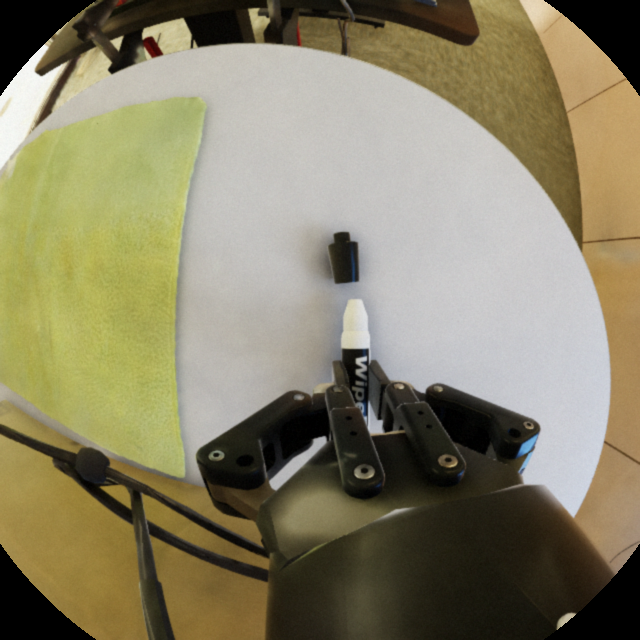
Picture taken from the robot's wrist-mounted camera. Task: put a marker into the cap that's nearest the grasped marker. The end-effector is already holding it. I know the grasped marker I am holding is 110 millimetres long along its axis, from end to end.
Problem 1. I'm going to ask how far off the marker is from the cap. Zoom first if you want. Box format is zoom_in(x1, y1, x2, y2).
zoom_in(280, 240, 410, 370)
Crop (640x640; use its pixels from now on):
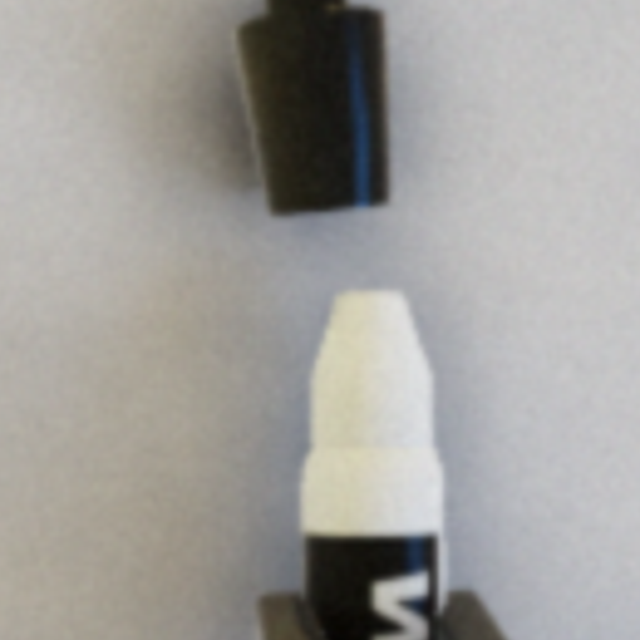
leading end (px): (370, 295)
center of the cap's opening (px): (329, 207)
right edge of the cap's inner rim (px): (388, 201)
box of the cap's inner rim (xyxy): [270, 201, 388, 213]
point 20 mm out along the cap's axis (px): (345, 367)
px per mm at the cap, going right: 8.1
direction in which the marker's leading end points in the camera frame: [-0.01, -1.00, 0.02]
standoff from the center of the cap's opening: 11.1 mm
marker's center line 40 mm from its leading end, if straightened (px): (397, 608)
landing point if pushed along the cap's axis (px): (361, 204)

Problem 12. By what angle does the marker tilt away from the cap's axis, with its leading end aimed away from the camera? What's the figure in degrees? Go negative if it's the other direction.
10

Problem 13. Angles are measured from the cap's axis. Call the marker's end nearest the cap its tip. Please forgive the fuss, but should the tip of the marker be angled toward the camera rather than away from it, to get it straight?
Yes

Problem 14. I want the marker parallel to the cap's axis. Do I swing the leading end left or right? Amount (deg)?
left, 5°

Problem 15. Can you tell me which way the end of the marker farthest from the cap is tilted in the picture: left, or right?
Left
